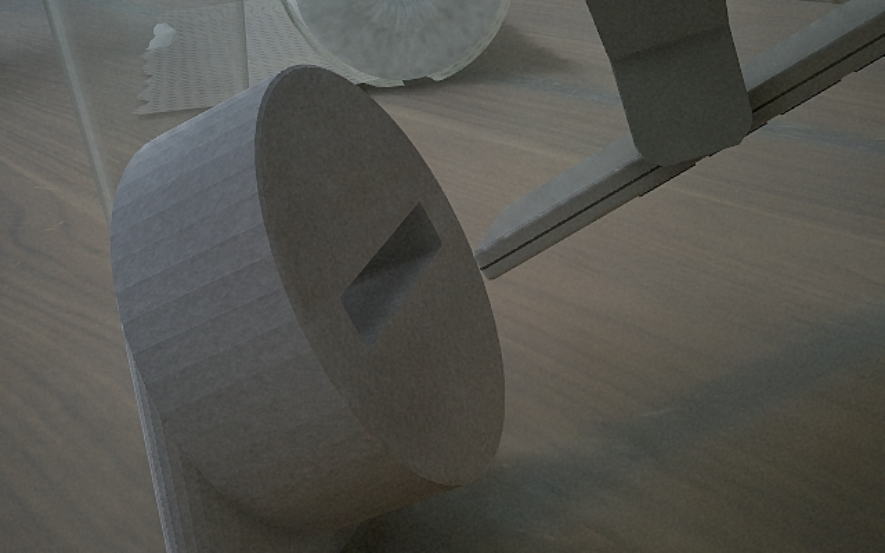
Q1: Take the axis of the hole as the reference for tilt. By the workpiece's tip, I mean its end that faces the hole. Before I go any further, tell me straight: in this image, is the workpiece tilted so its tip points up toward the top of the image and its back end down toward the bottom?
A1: No
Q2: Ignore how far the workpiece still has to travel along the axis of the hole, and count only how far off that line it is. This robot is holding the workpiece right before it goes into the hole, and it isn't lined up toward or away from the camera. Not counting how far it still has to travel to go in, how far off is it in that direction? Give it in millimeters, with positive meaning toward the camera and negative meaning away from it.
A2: +10 mm
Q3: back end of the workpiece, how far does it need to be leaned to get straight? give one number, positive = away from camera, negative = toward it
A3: -7°
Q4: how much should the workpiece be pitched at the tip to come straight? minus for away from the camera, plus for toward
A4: -7°
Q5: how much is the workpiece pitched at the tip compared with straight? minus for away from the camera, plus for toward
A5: +7°
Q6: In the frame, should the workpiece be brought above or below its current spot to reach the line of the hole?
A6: Above
